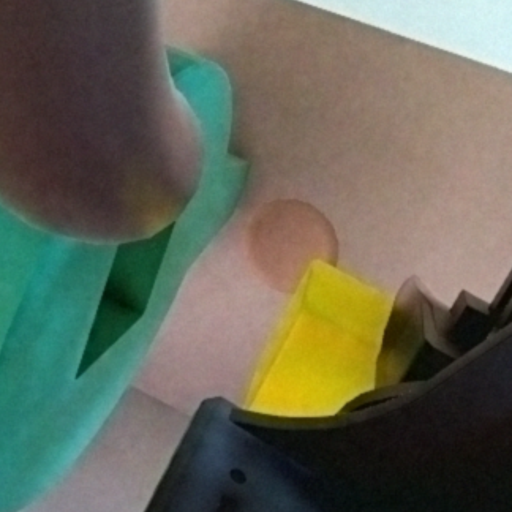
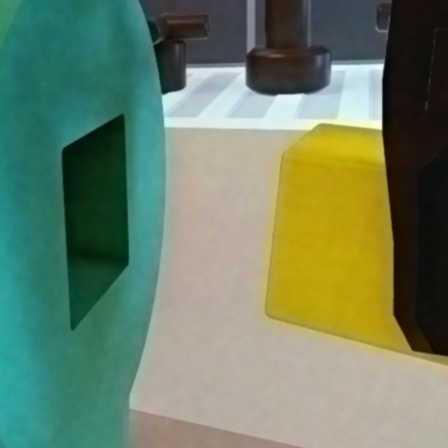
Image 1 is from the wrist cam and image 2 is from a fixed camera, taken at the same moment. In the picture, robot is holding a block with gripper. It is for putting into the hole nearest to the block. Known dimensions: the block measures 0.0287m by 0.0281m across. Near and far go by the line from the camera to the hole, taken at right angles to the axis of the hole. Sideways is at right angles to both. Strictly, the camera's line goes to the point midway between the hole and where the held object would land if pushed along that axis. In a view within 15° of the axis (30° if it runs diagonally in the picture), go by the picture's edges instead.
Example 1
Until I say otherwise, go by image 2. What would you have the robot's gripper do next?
Tilt the block's tail end 6° up in the image and 4° away from the camera, pivoting on its leading end. Move the block 3.1 mm down in the image and 2.4 mm towards the camera. Then slide it straight in.

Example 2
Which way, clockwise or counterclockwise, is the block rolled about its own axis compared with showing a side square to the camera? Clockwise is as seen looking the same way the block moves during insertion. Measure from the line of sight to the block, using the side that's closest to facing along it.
Counterclockwise

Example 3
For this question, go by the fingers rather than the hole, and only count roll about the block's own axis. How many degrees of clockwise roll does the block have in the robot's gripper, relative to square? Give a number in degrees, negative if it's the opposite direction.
0
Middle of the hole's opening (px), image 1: (134, 277)
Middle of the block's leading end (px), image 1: (277, 337)
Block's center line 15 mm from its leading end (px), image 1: (343, 374)
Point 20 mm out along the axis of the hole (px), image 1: (216, 317)
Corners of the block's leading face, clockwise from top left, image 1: (314, 255), (301, 306), (233, 432), (258, 360)
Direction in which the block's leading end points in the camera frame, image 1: [-0.88, -0.45, 0.13]
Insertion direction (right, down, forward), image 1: [-0.90, -0.36, 0.23]
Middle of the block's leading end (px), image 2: (291, 213)
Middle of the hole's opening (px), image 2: (99, 214)
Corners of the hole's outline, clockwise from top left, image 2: (61, 149), (124, 112), (129, 263), (70, 333)
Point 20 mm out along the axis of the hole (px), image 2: (206, 223)
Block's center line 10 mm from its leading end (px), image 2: (356, 225)
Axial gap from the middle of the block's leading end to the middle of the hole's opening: 33.5 mm
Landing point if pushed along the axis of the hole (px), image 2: (104, 198)
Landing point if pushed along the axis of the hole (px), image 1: (135, 268)

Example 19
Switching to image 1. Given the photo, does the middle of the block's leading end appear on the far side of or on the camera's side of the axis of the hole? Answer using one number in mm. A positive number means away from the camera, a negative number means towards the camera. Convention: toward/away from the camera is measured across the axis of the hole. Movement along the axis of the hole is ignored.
-3.4

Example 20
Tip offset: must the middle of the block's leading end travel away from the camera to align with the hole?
Yes
